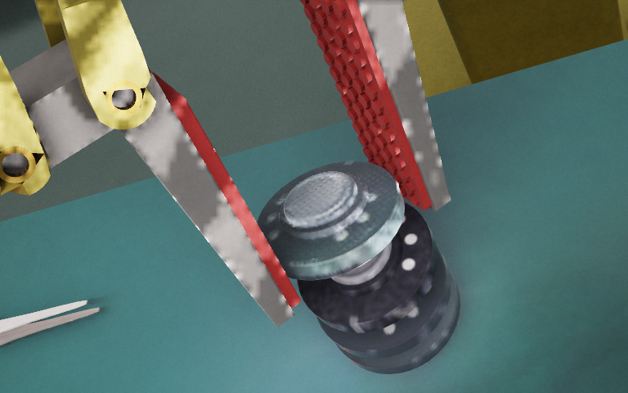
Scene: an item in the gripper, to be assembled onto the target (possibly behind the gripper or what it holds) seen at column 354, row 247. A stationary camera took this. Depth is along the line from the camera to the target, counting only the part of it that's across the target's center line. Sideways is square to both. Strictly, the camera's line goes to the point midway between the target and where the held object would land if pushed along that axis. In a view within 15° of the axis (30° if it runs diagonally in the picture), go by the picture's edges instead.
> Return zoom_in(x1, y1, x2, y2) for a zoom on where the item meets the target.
zoom_in(250, 110, 450, 310)
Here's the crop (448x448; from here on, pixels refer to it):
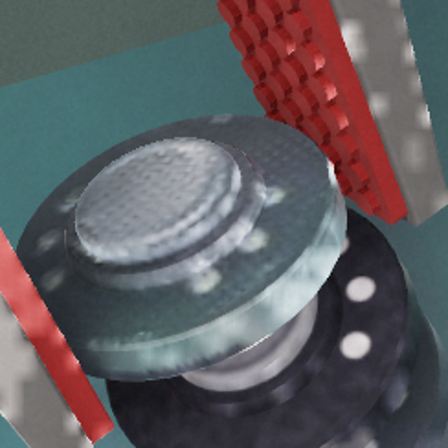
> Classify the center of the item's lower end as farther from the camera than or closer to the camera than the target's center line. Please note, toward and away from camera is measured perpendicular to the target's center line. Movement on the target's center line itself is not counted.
Farther
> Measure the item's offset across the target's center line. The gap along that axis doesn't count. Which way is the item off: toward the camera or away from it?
Away from the camera, 4 mm.
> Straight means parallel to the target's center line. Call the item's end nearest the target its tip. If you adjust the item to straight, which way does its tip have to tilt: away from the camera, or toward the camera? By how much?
Away from the camera, 11 degrees
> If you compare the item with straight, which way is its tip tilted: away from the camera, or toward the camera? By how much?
Toward the camera, 11 degrees
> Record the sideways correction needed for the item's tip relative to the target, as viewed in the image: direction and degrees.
Right, 11°
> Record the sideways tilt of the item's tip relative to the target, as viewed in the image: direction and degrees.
Left, 11°
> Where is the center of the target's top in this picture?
[233, 308]
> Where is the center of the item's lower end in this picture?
[184, 257]
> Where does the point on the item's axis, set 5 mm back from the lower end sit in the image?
[168, 223]
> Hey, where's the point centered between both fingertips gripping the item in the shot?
[198, 275]
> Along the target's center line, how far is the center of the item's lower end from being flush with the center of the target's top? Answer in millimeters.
7 mm
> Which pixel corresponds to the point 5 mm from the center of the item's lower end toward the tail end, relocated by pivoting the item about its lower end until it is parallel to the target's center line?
[164, 233]
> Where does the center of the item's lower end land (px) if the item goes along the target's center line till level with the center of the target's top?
[210, 289]
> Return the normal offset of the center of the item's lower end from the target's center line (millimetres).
4
